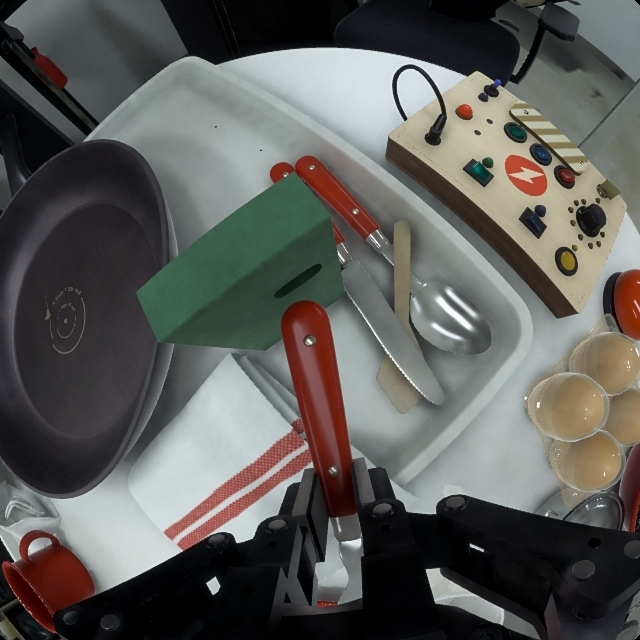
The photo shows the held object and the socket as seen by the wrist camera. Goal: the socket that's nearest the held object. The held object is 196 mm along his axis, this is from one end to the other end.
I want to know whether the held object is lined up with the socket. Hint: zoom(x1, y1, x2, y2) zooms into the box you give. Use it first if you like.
zoom(210, 190, 520, 500)
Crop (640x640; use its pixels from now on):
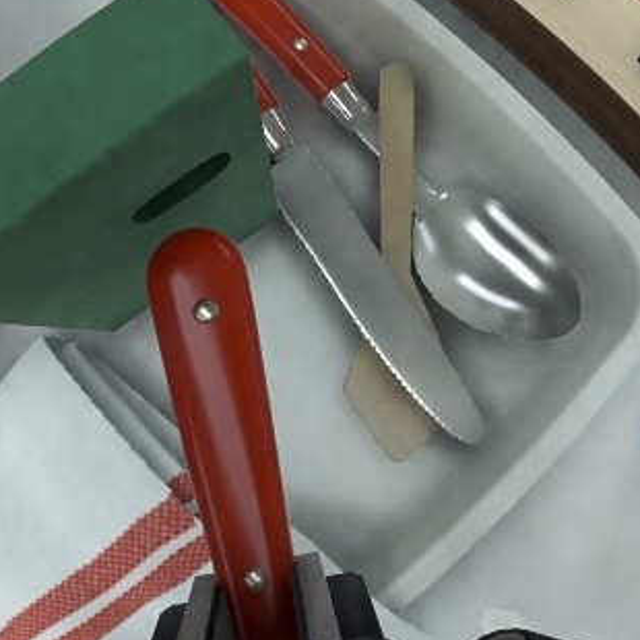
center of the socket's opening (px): (182, 188)
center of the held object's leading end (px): (187, 229)
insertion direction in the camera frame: [-0.56, -0.81, 0.16]
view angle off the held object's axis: 75 degrees
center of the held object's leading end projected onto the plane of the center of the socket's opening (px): (168, 201)
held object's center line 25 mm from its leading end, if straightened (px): (261, 337)
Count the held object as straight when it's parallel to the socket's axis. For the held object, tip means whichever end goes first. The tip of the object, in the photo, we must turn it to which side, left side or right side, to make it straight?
left
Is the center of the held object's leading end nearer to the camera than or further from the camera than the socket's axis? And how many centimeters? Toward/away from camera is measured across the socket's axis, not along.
0.16 cm further
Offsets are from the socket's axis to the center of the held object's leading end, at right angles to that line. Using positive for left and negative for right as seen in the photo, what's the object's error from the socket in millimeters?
+3.7 mm
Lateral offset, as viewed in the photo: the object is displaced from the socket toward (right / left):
Left
